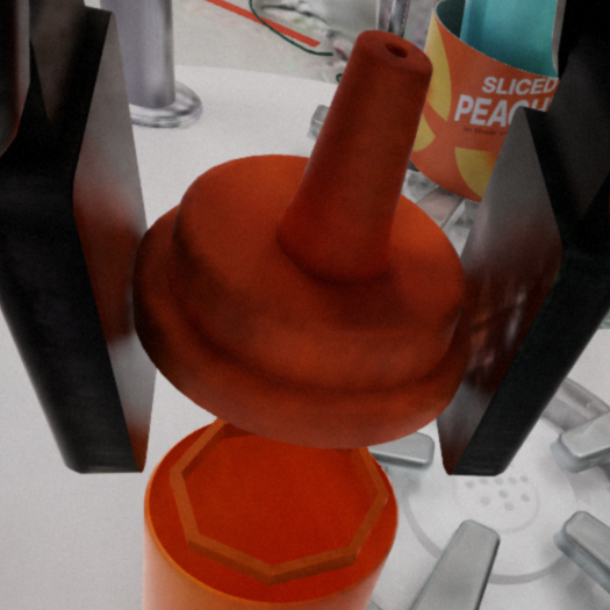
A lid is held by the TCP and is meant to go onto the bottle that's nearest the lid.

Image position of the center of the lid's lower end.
[313, 324]
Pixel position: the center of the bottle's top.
[285, 481]
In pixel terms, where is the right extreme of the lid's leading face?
[463, 357]
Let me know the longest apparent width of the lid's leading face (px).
338 px
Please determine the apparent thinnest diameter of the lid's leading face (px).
225 px
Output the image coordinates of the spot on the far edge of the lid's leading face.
[326, 228]
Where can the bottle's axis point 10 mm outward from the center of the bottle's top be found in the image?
[291, 437]
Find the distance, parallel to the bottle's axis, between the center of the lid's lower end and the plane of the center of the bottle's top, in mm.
30 mm
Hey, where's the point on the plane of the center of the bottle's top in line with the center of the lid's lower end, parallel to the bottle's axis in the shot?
[290, 482]
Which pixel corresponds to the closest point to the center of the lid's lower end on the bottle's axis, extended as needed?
[306, 323]
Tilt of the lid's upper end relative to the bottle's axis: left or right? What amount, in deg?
Right, 3°
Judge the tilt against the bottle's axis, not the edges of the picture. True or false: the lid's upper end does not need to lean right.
true
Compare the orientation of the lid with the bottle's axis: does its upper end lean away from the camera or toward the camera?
Toward
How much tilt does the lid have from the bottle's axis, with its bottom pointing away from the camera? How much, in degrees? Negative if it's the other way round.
3
